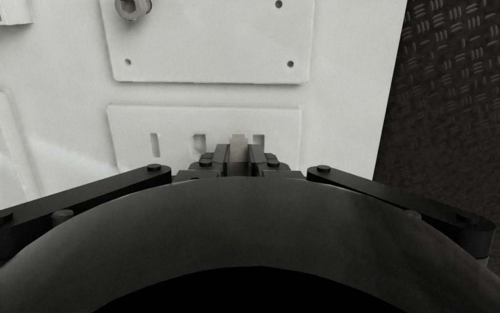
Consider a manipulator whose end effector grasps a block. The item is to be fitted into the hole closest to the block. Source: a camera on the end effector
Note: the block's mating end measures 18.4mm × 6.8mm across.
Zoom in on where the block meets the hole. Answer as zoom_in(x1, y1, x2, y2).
zoom_in(200, 90, 310, 200)
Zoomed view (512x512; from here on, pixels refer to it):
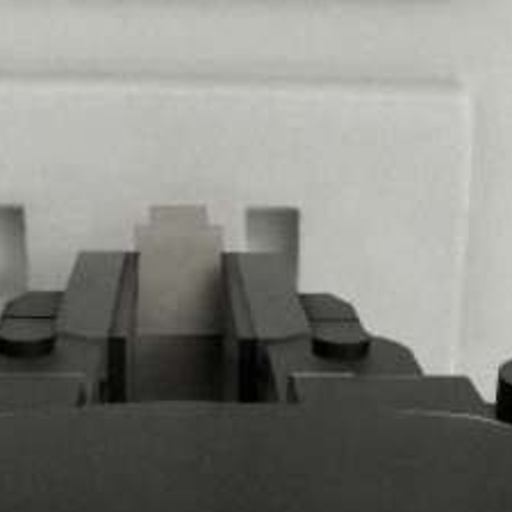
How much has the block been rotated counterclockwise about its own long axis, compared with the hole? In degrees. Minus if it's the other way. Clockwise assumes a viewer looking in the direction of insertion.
-1
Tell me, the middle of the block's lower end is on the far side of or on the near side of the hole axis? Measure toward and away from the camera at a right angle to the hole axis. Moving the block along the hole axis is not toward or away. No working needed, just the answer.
Near side
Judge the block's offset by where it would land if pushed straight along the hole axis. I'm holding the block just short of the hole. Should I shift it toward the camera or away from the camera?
I should shift it away from the camera.
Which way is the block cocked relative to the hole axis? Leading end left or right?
Left
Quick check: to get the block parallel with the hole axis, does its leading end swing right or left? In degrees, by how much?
6 deg right
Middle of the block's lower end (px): (178, 276)
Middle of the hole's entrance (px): (269, 276)
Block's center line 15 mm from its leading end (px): (179, 331)
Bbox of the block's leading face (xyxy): [149, 205, 207, 344]
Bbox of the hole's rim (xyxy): [240, 206, 299, 342]
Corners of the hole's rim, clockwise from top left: (241, 206), (299, 208), (296, 342), (240, 341)
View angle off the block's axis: 24 deg
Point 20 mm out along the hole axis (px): (263, 345)
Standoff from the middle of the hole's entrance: 15.7 mm
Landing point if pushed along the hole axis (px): (189, 226)
